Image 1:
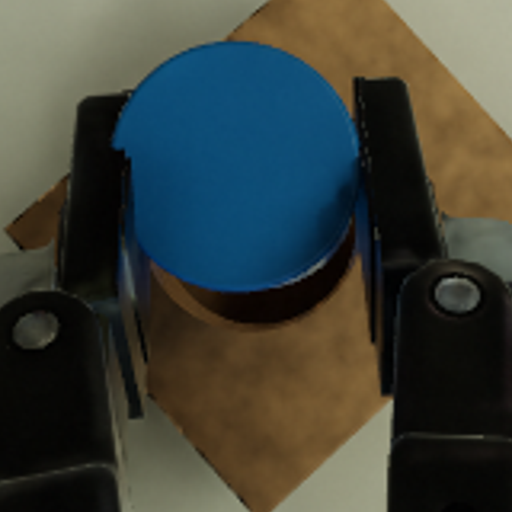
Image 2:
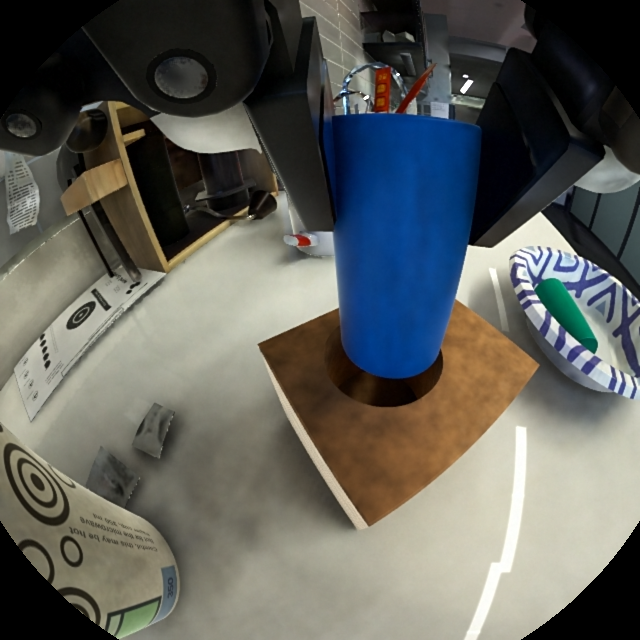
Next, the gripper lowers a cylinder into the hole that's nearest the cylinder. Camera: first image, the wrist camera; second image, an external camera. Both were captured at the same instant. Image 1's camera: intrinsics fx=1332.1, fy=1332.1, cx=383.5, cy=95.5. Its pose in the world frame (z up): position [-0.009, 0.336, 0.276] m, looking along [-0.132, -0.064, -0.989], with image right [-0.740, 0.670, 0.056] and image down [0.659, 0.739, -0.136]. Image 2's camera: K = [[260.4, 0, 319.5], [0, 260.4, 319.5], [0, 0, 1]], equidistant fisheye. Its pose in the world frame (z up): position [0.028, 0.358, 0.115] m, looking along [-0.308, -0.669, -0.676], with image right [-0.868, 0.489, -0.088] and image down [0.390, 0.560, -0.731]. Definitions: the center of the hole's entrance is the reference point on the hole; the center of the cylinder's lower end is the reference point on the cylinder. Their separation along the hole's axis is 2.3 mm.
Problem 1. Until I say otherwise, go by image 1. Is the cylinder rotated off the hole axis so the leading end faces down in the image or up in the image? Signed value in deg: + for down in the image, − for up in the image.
+1

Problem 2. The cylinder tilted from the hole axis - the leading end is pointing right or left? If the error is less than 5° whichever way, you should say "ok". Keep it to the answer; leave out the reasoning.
ok

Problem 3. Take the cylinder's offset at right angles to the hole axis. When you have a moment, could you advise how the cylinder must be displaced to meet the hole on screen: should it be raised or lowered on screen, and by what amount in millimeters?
Lowered, 4.0 mm

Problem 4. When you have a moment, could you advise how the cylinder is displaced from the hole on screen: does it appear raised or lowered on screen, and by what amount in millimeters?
Raised, 4.0 mm

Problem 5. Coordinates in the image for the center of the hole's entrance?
(252, 219)

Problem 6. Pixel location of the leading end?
(262, 193)

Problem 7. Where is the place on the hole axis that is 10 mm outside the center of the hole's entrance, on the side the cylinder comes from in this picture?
(249, 216)

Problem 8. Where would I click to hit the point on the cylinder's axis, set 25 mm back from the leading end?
(255, 181)

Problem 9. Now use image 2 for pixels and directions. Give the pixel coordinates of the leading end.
(390, 338)

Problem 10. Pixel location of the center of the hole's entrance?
(384, 352)

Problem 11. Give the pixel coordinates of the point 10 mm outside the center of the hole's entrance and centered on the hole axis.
(387, 329)

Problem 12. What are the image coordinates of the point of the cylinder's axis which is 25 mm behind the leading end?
(399, 266)

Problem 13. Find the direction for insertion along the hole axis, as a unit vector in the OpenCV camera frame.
[0.09, 0.73, 0.68]

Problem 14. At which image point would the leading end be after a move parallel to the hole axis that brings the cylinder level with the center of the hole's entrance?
(390, 343)

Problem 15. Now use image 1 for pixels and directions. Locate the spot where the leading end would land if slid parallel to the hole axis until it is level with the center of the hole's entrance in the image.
(262, 194)

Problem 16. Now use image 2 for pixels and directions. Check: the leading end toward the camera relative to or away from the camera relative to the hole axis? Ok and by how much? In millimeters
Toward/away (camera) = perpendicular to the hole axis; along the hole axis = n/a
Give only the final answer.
4.1 mm away
